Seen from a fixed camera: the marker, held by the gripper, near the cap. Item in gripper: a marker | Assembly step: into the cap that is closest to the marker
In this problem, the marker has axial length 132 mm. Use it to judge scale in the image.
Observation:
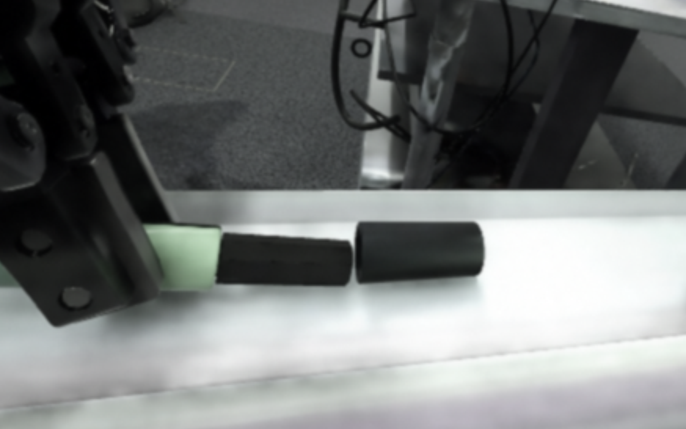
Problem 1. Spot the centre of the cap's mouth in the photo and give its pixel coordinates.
(357, 252)
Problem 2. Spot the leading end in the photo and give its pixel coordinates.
(346, 263)
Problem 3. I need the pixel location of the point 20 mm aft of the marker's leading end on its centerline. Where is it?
(279, 260)
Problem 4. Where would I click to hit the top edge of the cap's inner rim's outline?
(357, 227)
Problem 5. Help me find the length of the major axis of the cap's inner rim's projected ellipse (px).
50
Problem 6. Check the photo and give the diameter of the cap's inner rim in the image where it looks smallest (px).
6
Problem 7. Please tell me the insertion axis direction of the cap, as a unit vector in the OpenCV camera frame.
[0.96, 0.03, 0.28]
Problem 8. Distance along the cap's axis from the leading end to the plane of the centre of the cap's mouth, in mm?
3.3 mm
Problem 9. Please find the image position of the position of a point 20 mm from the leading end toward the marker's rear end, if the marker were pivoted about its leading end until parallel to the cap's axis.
(278, 265)
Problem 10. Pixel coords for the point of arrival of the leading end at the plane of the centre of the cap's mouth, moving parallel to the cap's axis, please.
(357, 262)
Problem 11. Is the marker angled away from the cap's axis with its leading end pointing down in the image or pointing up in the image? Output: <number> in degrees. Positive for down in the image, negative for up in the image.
5
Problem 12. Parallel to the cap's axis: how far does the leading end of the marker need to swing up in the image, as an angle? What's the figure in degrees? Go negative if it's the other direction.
5
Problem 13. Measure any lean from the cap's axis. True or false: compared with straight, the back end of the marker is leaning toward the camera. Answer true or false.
true
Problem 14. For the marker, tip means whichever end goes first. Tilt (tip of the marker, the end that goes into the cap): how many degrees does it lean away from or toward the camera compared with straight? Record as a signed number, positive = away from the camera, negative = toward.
10°
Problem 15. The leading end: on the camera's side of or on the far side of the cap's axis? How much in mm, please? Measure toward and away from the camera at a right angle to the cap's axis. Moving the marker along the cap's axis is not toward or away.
Hard to tell from this view: somewhere between 11.0 mm to the camera's side and 5.0 mm to the far side. I'd look again from closer, or from another side.
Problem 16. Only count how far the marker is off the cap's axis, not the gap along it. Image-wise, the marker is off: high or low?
Low
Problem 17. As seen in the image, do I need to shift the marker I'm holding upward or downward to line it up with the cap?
upward
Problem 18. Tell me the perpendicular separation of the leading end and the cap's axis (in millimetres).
3.4
